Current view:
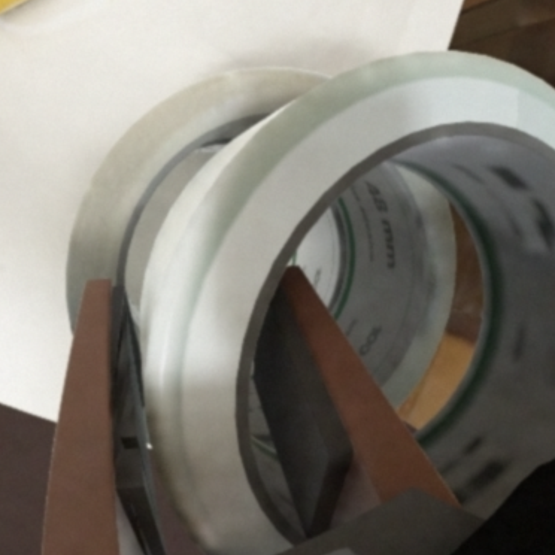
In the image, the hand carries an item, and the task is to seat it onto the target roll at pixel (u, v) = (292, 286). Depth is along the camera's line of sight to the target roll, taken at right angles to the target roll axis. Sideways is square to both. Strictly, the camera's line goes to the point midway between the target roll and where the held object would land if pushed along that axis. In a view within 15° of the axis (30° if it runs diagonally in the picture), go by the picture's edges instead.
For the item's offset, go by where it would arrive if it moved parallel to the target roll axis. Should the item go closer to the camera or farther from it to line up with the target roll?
Closer

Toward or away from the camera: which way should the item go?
Toward the camera

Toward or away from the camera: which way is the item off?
Away from the camera

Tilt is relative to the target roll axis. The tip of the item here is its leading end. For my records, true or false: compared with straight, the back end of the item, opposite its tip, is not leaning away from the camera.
True

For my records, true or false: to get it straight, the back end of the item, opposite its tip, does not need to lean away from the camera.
False

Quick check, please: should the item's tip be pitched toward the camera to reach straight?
Yes
